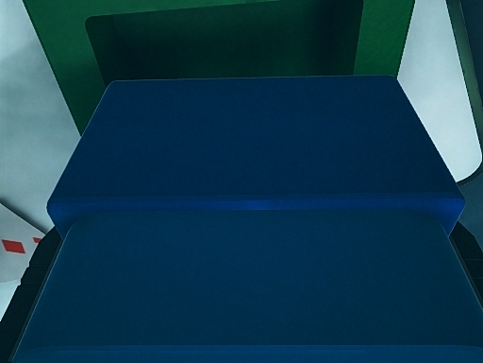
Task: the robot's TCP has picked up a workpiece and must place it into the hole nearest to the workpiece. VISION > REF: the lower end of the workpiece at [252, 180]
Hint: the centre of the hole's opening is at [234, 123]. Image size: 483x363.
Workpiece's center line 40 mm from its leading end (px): [254, 318]
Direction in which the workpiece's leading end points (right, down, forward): [0.01, -0.69, 0.73]
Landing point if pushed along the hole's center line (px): [247, 141]
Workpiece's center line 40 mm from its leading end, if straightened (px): [268, 317]

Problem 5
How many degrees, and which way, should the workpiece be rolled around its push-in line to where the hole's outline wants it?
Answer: 2° counterclockwise.

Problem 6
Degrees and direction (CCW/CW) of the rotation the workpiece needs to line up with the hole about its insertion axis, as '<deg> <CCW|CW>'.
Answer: 2 CCW

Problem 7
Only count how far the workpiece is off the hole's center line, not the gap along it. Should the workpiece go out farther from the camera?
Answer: No

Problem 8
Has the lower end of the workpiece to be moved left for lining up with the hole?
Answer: Yes

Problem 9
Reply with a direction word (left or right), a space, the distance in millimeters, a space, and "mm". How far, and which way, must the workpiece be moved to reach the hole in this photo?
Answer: left 3 mm

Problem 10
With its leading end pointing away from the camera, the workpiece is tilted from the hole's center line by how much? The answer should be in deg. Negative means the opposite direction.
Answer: 0

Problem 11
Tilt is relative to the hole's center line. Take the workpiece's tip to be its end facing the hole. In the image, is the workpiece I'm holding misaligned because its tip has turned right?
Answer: Yes

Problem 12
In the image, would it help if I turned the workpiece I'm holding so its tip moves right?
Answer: No
